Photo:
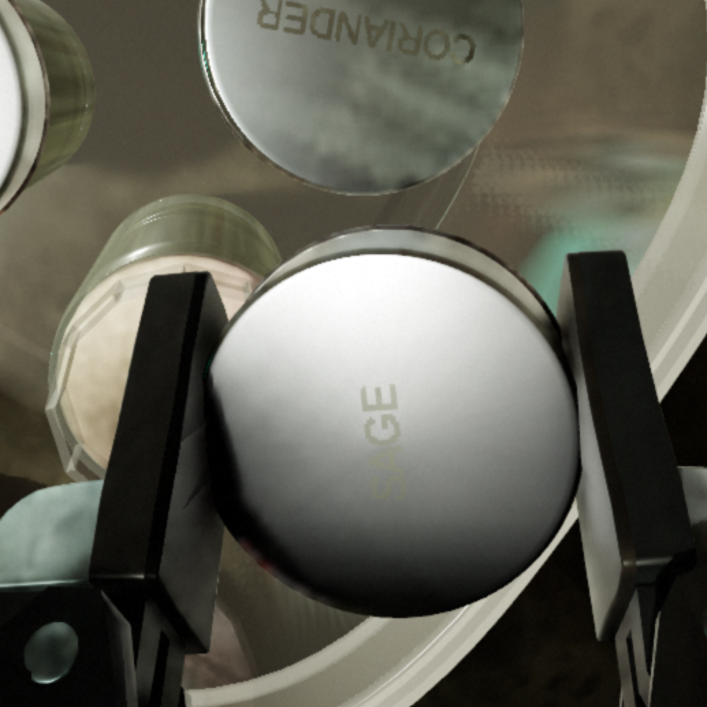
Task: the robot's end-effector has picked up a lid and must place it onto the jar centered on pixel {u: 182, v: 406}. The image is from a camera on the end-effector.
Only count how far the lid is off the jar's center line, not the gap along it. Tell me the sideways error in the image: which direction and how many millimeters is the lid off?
Right, 27.5 mm
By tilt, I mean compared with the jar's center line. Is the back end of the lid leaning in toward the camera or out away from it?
toward
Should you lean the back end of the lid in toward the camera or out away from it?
away
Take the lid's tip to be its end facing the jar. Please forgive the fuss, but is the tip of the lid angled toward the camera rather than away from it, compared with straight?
No
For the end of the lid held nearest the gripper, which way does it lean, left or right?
left
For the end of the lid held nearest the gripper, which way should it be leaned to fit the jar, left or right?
right
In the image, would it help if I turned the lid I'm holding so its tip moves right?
No
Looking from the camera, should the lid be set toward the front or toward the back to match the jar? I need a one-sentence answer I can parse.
It should be set toward the back.
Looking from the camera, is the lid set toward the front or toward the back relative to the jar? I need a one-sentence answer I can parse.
It is set toward the front.
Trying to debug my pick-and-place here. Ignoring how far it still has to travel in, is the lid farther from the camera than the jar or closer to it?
Closer
